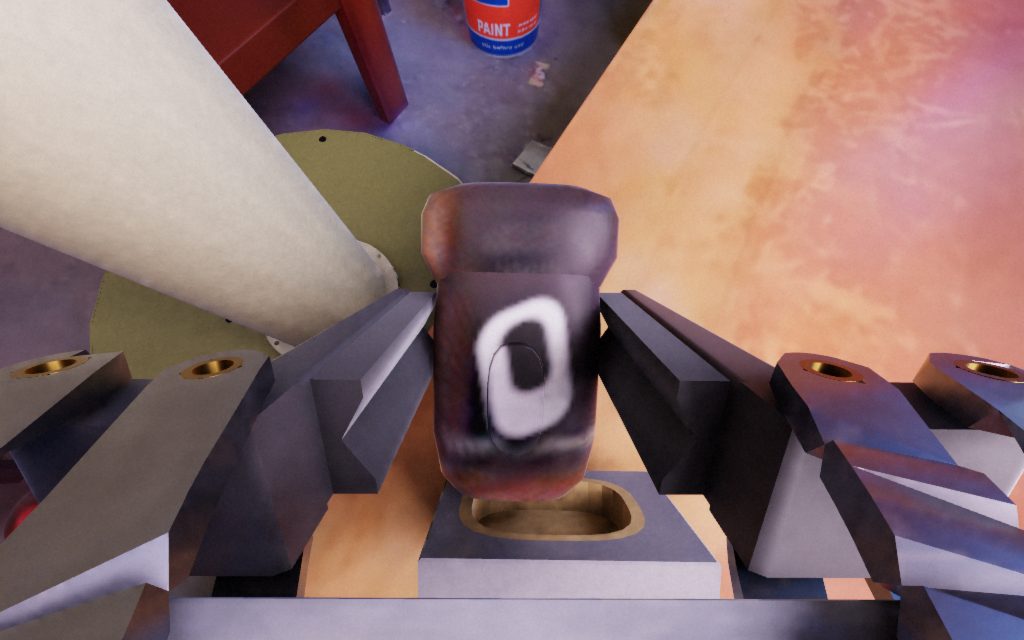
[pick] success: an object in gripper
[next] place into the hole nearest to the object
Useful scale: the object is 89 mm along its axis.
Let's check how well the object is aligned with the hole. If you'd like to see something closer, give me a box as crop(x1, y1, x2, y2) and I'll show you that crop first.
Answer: crop(250, 80, 810, 640)
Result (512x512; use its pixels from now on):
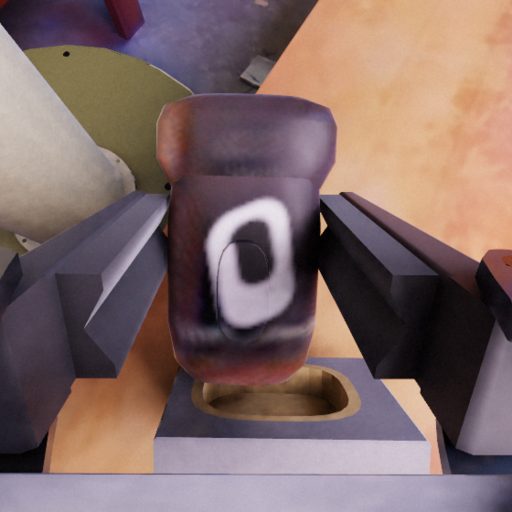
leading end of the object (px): (239, 373)
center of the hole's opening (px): (274, 387)
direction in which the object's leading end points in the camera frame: [-0.03, 0.99, 0.10]
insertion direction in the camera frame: [-0.02, 1.00, 0.08]
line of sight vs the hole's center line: 57.5 deg
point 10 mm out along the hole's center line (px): (274, 357)

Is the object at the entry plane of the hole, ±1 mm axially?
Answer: yes
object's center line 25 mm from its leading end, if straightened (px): (241, 301)
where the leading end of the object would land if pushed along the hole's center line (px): (239, 374)

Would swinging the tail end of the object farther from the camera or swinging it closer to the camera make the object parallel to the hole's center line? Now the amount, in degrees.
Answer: 1.2 deg farther

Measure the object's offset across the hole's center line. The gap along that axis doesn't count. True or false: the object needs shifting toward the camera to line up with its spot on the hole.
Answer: True

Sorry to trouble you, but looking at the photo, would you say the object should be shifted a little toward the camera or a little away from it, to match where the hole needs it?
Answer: toward

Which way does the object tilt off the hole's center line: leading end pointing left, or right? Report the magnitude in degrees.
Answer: 0.6 deg left
